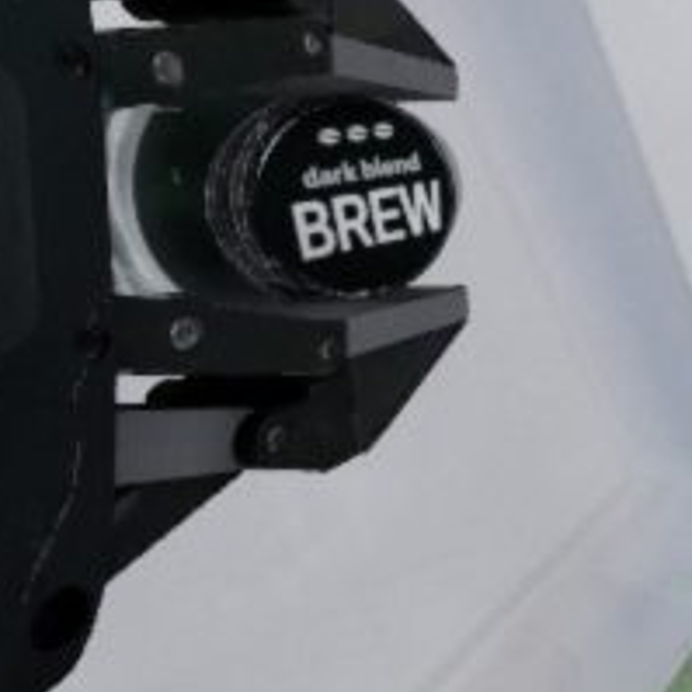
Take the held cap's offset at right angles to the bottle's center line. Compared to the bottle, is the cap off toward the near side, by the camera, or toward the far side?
Toward the near side, 15.0 mm.
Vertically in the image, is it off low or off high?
Low
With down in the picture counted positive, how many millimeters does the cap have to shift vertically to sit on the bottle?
-1.3 mm
